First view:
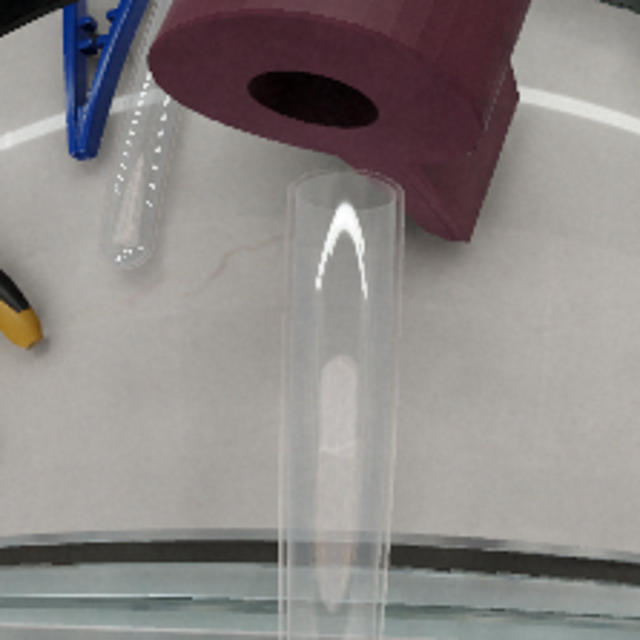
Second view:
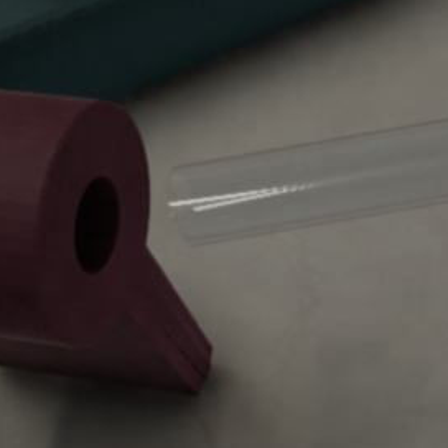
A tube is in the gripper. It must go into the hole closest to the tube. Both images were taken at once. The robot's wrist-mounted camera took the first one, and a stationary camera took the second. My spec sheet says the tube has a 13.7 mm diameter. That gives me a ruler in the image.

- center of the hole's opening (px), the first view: (312, 101)
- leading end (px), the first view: (345, 192)
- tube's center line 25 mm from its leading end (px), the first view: (339, 381)
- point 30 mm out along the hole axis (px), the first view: (244, 308)
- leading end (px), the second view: (180, 207)
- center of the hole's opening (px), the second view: (97, 224)
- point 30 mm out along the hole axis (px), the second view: (263, 245)
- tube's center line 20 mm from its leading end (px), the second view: (295, 187)
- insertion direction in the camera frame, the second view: [-0.93, -0.10, 0.35]
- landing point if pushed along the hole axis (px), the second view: (116, 199)
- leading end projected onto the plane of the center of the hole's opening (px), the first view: (373, 115)
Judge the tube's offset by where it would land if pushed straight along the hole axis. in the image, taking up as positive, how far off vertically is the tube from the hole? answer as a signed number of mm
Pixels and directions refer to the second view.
+5 mm
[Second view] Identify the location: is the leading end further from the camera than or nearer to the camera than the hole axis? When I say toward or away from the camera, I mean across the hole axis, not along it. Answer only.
further
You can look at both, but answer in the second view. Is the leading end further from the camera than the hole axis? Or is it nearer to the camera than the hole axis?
further
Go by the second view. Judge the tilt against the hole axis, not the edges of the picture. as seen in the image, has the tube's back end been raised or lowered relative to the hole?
it's been raised.
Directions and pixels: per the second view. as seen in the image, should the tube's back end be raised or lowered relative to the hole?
it should be lowered.
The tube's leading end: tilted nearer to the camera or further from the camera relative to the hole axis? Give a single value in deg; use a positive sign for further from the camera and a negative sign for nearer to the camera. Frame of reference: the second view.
-6
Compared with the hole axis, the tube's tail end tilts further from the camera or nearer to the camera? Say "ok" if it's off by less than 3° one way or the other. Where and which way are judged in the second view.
further
